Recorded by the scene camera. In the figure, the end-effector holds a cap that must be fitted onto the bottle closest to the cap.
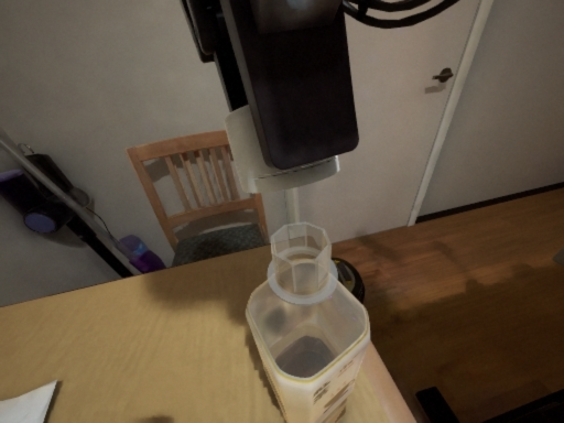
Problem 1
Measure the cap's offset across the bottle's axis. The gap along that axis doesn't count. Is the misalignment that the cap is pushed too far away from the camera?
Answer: No
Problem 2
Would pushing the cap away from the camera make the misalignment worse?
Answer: No
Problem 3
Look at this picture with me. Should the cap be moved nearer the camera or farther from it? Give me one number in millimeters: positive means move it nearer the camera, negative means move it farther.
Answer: -2 mm
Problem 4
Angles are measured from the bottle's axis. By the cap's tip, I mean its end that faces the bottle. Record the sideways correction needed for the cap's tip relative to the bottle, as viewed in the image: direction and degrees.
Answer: Left, 8°
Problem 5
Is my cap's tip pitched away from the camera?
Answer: No.
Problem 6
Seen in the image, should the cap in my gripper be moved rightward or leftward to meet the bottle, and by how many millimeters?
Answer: Rightward, 2 mm
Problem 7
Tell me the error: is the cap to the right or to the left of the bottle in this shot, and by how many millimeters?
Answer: To the left, 2 millimeters
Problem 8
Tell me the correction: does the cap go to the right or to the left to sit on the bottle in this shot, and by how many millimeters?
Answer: To the right, 2 millimeters
